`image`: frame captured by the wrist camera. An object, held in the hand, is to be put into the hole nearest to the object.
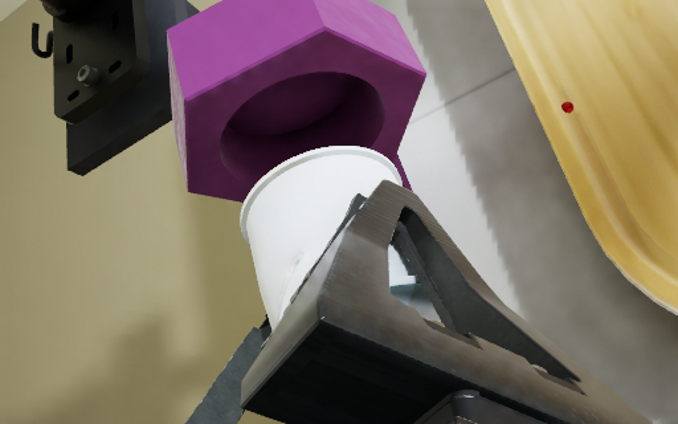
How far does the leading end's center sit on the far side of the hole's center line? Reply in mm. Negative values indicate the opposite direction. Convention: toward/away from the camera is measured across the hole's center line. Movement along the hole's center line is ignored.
5
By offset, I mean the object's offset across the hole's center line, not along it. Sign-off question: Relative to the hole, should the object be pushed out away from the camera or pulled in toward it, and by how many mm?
In toward the camera, 5 mm
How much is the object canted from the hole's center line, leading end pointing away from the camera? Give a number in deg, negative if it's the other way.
8
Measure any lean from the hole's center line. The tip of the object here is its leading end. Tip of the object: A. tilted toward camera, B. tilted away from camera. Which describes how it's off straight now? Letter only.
B
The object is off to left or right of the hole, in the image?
Left
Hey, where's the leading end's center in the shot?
[322, 207]
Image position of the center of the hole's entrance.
[304, 136]
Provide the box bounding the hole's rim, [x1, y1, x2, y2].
[219, 71, 384, 188]
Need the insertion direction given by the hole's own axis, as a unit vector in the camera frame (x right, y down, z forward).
[-0.31, -0.81, 0.50]
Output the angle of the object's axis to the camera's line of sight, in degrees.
51
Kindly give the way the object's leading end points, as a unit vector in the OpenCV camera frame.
[-0.29, -0.73, 0.61]
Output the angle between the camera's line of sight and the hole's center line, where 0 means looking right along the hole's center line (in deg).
52
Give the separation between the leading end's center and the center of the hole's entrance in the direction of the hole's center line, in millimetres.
23
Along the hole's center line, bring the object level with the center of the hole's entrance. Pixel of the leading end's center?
[300, 148]
